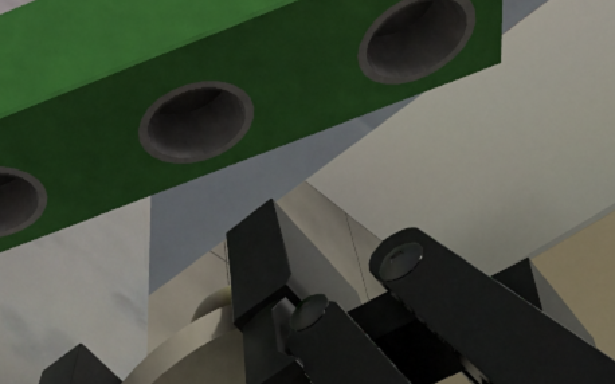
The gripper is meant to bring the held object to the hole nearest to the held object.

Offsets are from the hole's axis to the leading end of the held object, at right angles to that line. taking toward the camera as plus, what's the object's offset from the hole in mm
-7.6 mm
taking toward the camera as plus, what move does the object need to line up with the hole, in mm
+7.6 mm
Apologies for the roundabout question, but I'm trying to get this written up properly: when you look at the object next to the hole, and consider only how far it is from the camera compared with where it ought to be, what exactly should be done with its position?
Move it closer to the camera
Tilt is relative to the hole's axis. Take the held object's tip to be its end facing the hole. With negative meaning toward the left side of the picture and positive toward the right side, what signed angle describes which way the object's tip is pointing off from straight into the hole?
-8°
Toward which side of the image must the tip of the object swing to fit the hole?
Right
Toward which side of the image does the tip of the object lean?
Left
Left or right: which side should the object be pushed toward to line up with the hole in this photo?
right
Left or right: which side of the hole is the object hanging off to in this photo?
left
